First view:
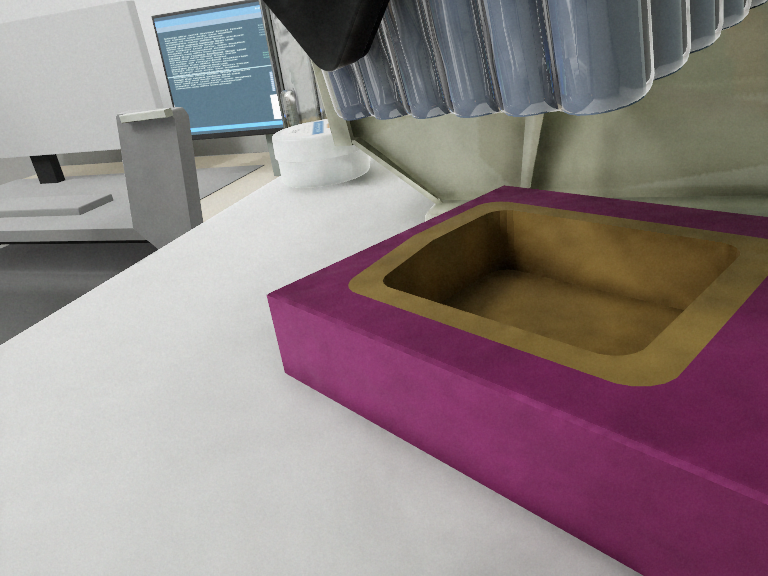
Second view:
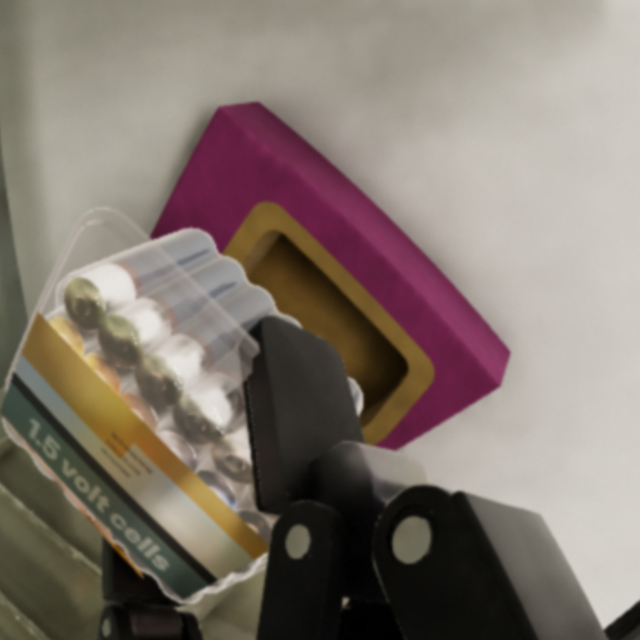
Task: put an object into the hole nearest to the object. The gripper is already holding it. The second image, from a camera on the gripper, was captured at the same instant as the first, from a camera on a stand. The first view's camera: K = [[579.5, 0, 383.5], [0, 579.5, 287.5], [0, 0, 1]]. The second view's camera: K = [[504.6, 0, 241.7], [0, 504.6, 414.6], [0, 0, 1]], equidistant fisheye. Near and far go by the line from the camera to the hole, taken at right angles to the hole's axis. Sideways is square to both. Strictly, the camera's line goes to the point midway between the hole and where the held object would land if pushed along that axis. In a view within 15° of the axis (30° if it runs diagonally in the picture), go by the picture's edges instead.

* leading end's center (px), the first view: [526, 63]
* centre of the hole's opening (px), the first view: [544, 262]
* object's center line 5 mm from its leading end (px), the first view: [522, 35]
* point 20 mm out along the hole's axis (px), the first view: [543, 182]
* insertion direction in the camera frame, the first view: [0.13, 0.90, 0.42]
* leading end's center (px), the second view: [227, 379]
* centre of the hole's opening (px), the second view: [299, 351]
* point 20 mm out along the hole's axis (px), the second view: [269, 379]
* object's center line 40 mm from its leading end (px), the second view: [136, 464]
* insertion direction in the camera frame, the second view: [0.55, -0.54, 0.63]
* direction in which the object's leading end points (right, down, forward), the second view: [0.43, -0.48, 0.76]
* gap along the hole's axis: 47 mm
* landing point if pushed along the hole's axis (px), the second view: [311, 308]
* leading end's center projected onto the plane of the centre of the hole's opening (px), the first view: [532, 295]
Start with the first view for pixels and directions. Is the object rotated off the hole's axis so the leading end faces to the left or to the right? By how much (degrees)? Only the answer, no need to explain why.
right, 8°
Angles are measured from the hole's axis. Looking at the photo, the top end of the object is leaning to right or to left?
left
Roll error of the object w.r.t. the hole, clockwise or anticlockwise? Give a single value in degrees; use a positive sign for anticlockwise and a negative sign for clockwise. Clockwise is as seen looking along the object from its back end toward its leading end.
-1
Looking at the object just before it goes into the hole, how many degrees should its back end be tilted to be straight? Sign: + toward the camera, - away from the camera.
-7°
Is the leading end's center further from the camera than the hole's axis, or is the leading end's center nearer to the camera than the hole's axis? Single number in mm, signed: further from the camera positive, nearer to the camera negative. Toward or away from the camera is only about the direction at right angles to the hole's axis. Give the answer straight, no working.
-18
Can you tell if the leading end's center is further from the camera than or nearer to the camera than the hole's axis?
nearer
